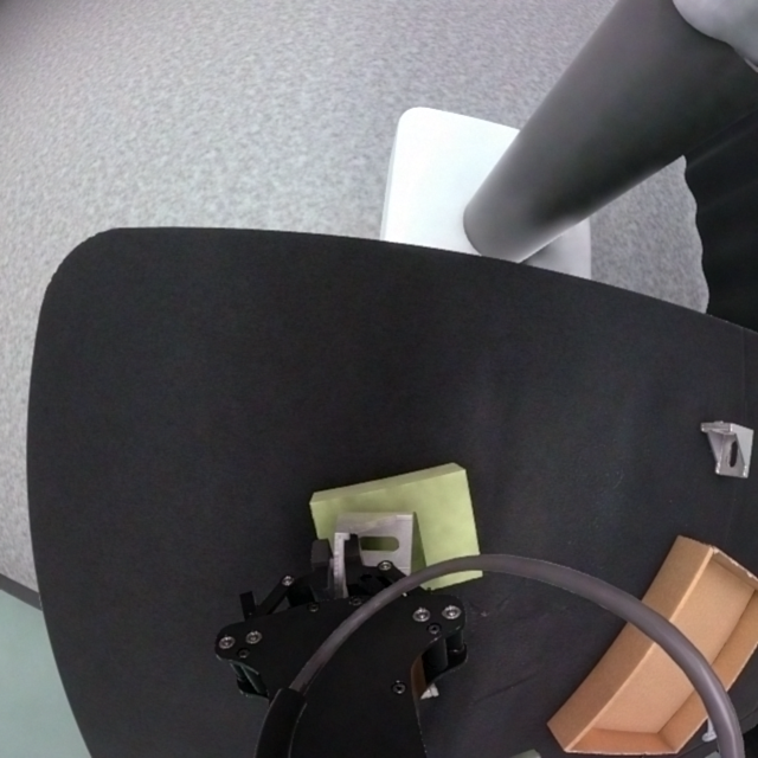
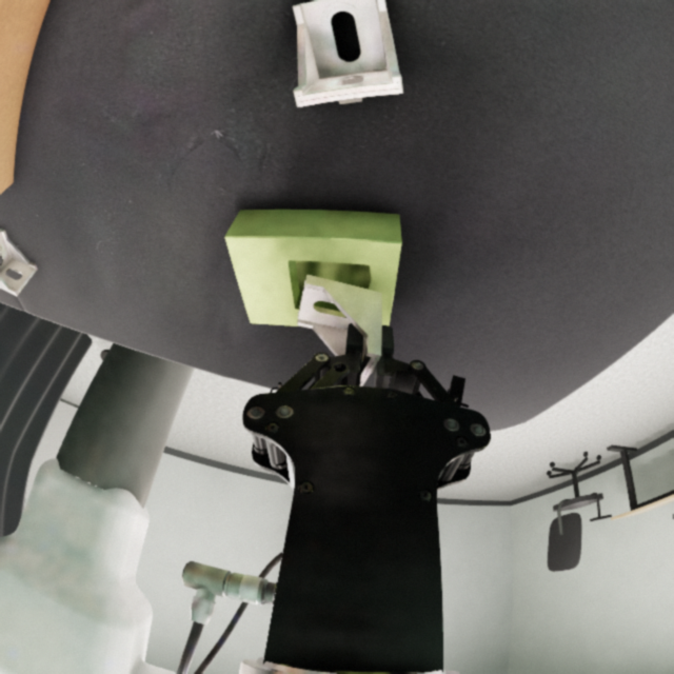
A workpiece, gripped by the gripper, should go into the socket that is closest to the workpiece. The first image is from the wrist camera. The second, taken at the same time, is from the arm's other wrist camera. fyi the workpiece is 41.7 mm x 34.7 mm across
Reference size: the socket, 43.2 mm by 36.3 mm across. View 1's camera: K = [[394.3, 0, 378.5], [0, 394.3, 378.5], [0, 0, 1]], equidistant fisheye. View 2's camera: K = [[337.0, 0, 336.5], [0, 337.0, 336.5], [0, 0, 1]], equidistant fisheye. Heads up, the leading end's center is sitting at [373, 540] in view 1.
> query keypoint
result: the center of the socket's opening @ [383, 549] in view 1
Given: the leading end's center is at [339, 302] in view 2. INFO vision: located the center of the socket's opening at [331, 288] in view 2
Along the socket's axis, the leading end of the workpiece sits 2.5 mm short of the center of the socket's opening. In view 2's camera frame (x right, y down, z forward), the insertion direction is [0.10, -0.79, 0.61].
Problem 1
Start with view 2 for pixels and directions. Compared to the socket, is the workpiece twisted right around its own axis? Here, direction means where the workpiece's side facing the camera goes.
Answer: yes

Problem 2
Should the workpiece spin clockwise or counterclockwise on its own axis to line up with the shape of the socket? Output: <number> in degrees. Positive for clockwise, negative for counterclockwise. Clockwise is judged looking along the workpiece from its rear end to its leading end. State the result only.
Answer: -13.3

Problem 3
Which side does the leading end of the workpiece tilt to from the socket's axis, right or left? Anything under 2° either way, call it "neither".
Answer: neither

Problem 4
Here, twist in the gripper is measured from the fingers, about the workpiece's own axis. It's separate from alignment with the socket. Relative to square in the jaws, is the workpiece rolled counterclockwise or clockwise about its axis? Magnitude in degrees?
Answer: clockwise, 11.9°

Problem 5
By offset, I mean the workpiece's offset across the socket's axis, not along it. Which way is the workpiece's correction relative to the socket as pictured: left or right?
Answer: Left

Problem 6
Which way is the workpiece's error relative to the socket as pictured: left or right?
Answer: Right

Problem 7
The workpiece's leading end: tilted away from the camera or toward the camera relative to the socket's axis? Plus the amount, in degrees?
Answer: toward, 1.3°

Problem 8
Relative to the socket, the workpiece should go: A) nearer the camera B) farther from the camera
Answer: A
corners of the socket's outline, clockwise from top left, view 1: [338, 527], [416, 511], [427, 569], [352, 585]
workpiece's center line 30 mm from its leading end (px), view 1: [376, 560]
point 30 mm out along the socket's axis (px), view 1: [388, 571]
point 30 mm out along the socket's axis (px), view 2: [324, 332]
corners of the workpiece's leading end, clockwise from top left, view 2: [307, 289], [373, 304], [368, 313], [305, 299]
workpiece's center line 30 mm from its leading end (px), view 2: [333, 347]
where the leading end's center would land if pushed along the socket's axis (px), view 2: [339, 298]
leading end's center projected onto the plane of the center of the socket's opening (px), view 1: [373, 539]

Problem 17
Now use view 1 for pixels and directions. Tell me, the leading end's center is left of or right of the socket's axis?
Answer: left

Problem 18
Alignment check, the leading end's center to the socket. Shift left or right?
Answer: right
